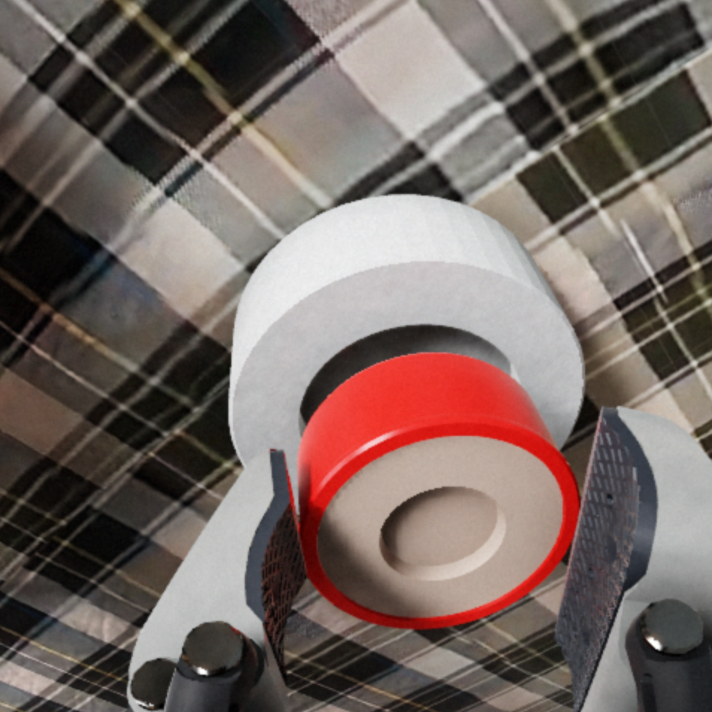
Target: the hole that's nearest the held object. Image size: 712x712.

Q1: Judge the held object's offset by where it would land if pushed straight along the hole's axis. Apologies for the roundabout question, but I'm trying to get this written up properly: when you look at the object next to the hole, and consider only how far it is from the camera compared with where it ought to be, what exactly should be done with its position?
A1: Move it farther from the camera

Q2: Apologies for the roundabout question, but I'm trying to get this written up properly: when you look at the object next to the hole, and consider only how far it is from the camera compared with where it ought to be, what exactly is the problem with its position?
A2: It's too close to the camera

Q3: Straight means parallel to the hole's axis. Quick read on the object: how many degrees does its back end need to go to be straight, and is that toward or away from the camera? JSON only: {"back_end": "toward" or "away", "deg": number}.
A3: {"back_end": "away", "deg": 7}
